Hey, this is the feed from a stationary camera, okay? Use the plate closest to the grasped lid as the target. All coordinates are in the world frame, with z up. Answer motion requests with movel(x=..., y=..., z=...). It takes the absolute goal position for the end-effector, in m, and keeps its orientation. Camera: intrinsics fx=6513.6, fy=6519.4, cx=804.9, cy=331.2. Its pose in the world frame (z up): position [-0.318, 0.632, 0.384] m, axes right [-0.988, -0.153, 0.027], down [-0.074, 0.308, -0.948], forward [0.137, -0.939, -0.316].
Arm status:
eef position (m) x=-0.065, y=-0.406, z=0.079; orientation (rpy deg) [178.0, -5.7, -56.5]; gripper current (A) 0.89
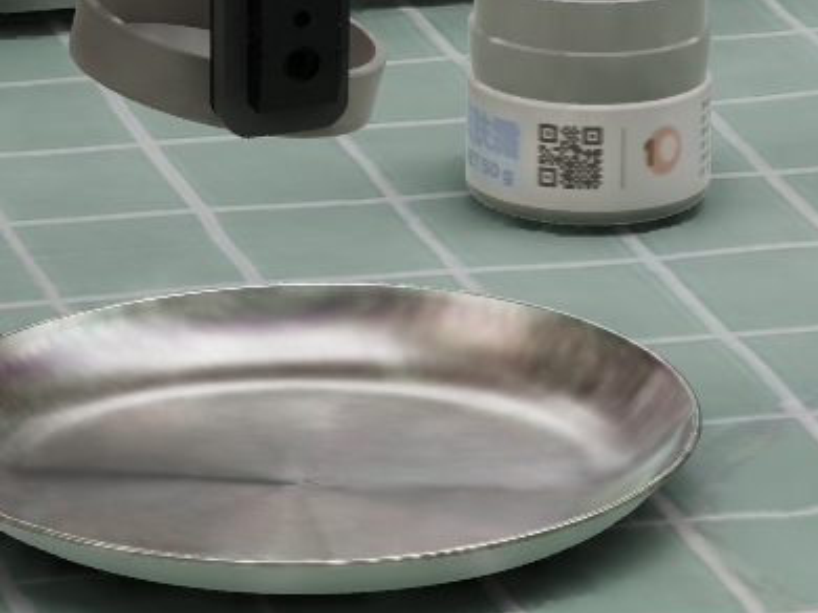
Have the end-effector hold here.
movel(x=-0.065, y=-0.406, z=0.079)
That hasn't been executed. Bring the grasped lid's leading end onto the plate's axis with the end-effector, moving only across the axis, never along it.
movel(x=-0.080, y=-0.400, z=0.079)
